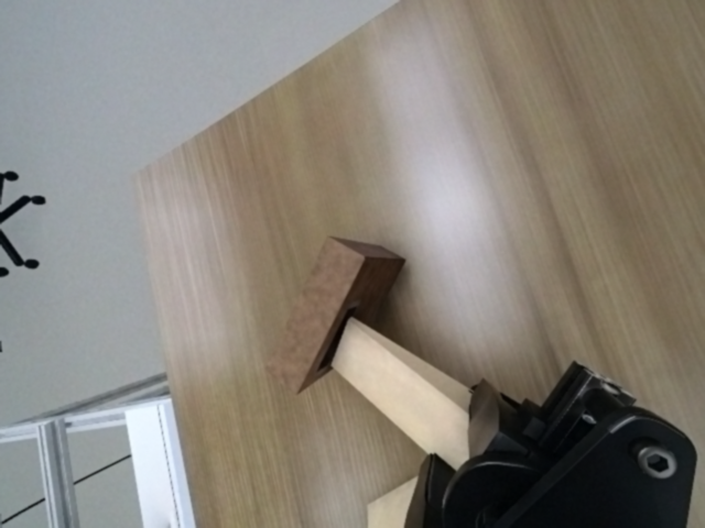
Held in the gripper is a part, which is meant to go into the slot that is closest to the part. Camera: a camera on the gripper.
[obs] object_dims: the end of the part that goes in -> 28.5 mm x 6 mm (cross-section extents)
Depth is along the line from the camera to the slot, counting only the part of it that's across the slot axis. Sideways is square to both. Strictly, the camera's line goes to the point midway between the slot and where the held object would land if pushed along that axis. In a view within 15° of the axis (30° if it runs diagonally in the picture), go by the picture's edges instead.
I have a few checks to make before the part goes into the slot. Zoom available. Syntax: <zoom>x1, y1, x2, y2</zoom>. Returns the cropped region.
<zoom>270, 270, 480, 480</zoom>
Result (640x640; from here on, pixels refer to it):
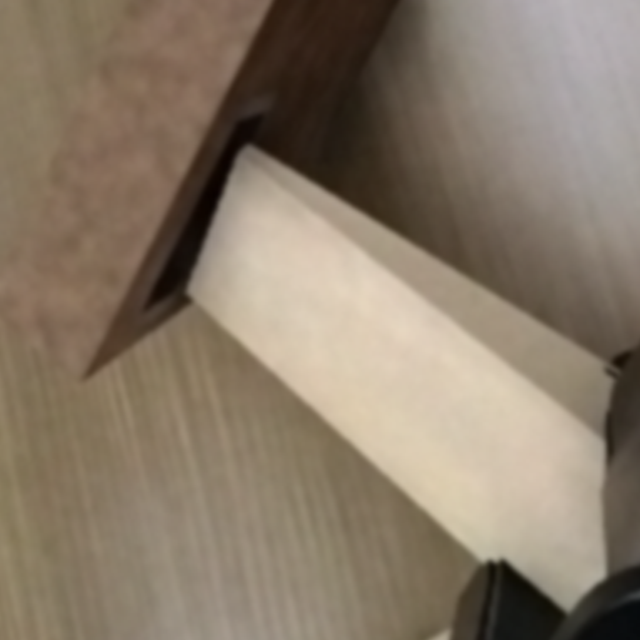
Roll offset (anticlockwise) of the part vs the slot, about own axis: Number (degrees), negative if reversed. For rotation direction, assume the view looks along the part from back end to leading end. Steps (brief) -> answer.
Across its leading end, its midline runs from [187, 284] to [242, 146]
Matched to the slot, that would run from [174, 293] to [254, 140]
So it's rolled about 15° anticlockwise
=> 15
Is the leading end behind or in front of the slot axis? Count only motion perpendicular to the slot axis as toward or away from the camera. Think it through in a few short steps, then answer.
Leading end at [213, 218], slot at [204, 211]
Gap along the axis ≈ 0.6 mm
Pushed straight in, it lands at [210, 216]
Its miss has a component of 8.0 px away from the viewer
Scale that way ≈ 1.67 px/mm
Offset = 8.0 / 1.67 = 4.8 mm
=> behind
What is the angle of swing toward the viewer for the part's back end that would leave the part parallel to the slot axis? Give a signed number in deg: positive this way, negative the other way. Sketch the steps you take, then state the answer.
If it were straight, the part would be seen about 76° from end-on
It's seen about 73° from end-on
Its back end leans 76 - 73 = 3° toward the viewer, so its leading end points away from the viewer
=> -3
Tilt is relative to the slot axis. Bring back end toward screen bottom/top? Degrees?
Toward screen top, 2°
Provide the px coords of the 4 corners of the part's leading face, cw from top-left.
[235, 151], [249, 142], [194, 278], [180, 289]
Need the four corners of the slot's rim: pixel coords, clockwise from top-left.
[237, 121], [267, 110], [174, 291], [139, 315]
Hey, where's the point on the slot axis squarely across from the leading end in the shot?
[207, 213]
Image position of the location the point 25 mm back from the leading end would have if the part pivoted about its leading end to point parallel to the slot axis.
[350, 314]
